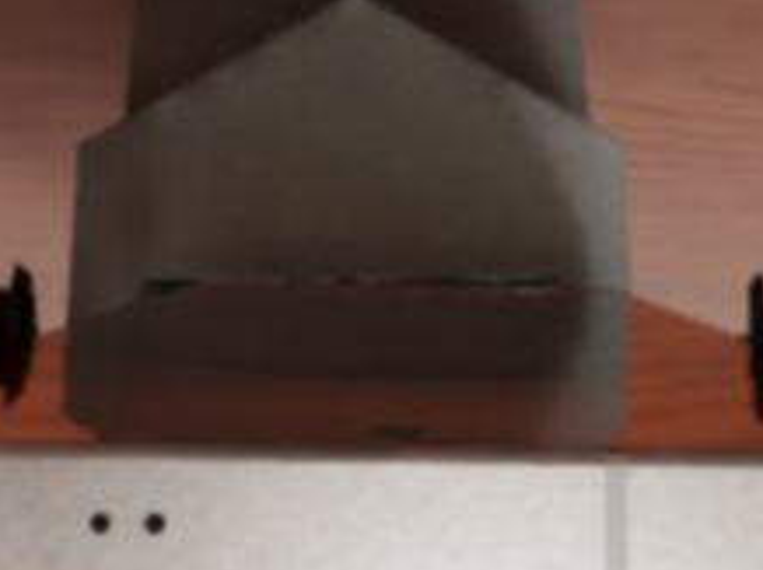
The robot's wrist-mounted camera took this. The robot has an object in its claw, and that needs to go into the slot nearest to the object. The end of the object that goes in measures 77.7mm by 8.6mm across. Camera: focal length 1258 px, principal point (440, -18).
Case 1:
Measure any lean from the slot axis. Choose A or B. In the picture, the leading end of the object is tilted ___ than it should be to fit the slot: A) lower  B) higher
B

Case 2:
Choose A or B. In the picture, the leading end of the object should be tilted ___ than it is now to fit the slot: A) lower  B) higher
A

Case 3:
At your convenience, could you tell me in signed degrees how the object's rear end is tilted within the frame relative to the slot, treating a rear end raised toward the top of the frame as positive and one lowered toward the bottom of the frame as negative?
-5°

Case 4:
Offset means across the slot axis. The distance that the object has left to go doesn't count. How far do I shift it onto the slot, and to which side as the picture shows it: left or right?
10 mm to the left

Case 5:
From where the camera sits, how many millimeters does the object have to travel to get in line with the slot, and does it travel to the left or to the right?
10 mm, to the left

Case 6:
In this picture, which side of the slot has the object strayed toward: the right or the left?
It has strayed toward the right.
